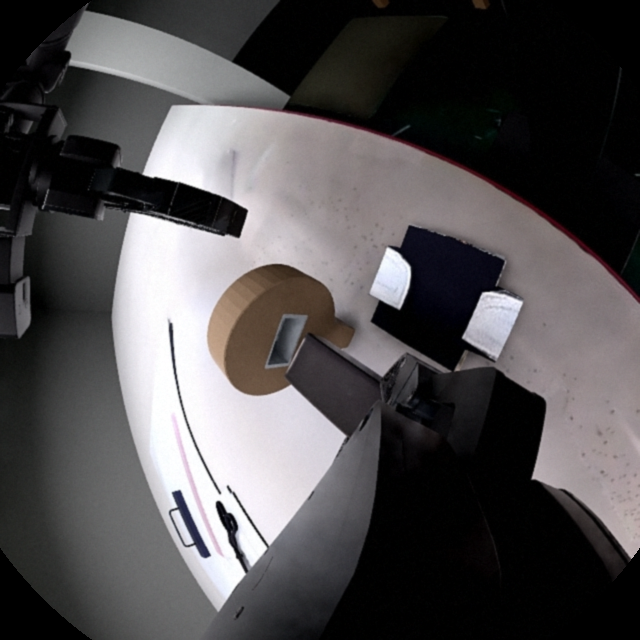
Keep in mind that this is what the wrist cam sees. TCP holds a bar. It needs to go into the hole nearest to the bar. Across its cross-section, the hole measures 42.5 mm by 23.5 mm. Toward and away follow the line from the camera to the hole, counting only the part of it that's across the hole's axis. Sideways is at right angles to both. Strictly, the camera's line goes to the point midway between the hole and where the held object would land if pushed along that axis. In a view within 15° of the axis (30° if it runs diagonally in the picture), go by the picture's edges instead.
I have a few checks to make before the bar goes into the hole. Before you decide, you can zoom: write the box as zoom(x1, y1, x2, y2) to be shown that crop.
zoom(210, 320, 370, 480)
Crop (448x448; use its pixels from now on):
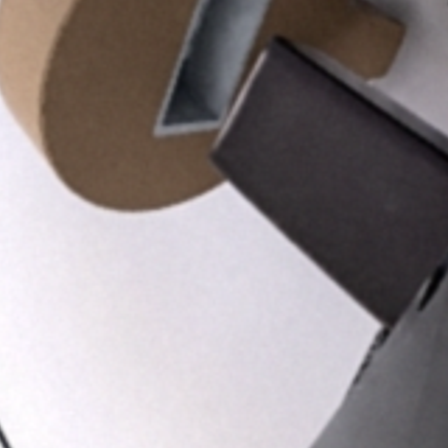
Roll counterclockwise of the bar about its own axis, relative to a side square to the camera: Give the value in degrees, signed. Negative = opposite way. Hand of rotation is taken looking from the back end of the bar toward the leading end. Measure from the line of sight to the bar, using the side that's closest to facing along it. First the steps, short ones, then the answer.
Across its leading end, its midline runs from (231, 164) to (296, 41)
Square to the camera, that would run from (217, 159) to (308, 48)
So it's rolled about 17° counterclockwise
Final answer: 17
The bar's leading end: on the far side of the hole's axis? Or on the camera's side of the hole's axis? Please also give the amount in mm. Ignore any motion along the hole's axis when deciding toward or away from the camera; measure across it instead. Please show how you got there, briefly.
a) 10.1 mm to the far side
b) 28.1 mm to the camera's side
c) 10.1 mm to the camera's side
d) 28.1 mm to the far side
Leading end at (263, 104), hole at (213, 61)
Gap along the axis ≈ 15.8 mm
Pushed straight in, it lands at (229, 75)
Its miss has a component of 21.3 px away from the camera
Scale that way ≈ 2.11 px/mm
Offset = 21.3 / 2.11 = 10.1 mm
Final answer: a
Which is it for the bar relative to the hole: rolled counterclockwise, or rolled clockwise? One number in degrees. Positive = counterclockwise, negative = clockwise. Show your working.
Across its leading end, its midline runs from (231, 164) to (296, 41)
Matched to the hole, that would run from (242, 164) to (285, 38)
So it's rolled about 13° clockwise
Final answer: -13
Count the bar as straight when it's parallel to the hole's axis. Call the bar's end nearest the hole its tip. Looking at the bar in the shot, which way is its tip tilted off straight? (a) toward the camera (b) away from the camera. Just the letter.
b
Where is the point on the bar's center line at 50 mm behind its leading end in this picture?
(383, 200)
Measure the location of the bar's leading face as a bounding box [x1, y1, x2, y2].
[203, 31, 321, 168]
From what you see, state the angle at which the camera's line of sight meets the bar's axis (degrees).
49°
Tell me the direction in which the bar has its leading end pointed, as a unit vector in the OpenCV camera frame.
[-0.62, -0.39, 0.68]
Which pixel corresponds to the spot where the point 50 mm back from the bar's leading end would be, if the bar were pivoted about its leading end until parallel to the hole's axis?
(390, 208)
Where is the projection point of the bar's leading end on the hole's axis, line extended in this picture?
(247, 90)
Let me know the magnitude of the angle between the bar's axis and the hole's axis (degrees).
7°
